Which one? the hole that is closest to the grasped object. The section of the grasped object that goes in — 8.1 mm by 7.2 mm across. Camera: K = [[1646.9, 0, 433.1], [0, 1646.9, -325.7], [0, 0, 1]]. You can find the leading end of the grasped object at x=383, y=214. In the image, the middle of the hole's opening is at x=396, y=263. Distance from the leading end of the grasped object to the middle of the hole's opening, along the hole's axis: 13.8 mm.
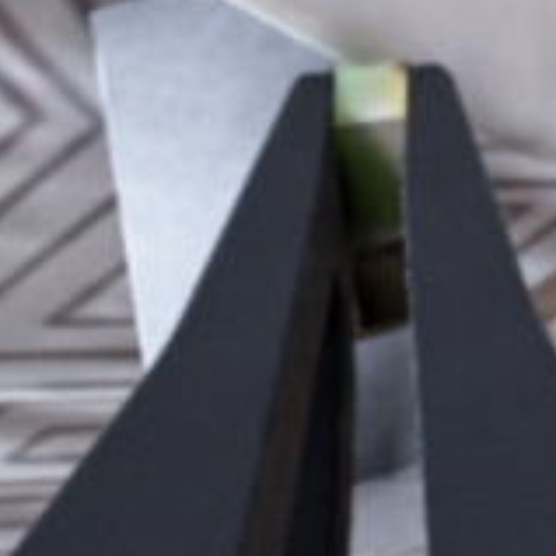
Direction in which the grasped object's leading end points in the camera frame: [0.10, 0.93, 0.36]
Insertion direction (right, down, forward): [0.09, 0.73, 0.68]
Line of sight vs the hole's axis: 28 degrees
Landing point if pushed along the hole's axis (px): x=400, y=292
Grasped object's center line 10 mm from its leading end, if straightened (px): x=369, y=150
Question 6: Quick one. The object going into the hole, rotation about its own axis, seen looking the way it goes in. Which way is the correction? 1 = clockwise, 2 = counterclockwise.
2
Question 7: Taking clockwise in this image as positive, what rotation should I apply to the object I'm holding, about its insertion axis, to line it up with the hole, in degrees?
-7°
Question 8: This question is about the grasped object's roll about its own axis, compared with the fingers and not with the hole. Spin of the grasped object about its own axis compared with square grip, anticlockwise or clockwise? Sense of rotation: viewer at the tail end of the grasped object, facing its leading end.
Anticlockwise
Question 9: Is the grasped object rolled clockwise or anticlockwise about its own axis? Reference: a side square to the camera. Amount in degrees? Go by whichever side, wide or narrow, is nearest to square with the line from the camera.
0 degrees
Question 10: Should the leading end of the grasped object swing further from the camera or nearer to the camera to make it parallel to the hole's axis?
Further
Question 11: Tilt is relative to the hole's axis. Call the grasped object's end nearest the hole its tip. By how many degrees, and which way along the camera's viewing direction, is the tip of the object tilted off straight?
22° toward the camera
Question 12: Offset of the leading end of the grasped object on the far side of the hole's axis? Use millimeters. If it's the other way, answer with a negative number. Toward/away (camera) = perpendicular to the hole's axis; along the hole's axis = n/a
-2.8
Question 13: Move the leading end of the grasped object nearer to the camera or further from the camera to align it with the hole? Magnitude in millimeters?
Further, 2.8 mm
